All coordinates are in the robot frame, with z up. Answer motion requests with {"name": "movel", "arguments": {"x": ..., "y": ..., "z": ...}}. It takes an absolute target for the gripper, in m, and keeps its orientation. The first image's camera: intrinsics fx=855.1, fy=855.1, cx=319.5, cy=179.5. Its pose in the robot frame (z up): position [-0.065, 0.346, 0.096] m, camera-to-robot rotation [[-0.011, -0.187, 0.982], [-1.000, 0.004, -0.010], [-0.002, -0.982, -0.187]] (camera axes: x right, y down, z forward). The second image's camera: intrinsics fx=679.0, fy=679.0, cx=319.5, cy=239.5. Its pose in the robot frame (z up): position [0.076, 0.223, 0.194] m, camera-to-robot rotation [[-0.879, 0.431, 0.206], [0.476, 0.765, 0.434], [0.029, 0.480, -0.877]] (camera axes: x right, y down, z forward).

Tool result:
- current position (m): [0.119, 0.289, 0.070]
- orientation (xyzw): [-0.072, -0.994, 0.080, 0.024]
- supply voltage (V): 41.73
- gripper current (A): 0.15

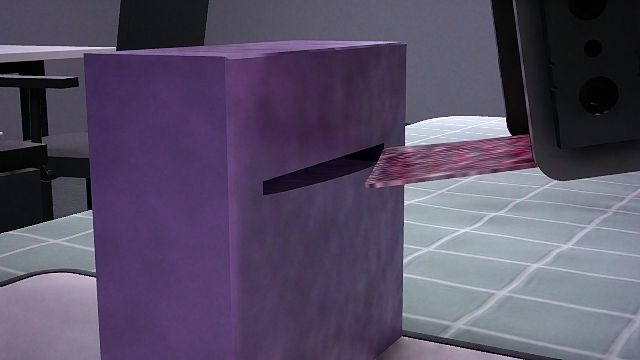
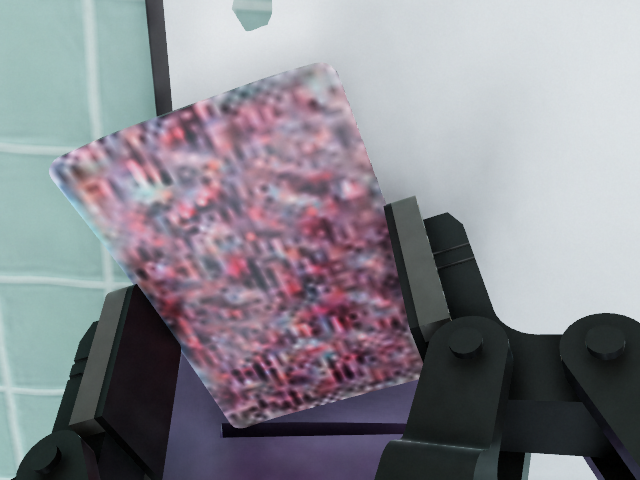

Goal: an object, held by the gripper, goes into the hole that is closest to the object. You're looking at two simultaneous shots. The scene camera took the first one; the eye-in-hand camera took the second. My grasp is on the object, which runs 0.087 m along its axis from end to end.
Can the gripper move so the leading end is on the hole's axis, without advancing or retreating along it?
{"name": "movel", "arguments": {"x": 0.119, "y": 0.289, "z": 0.068}}
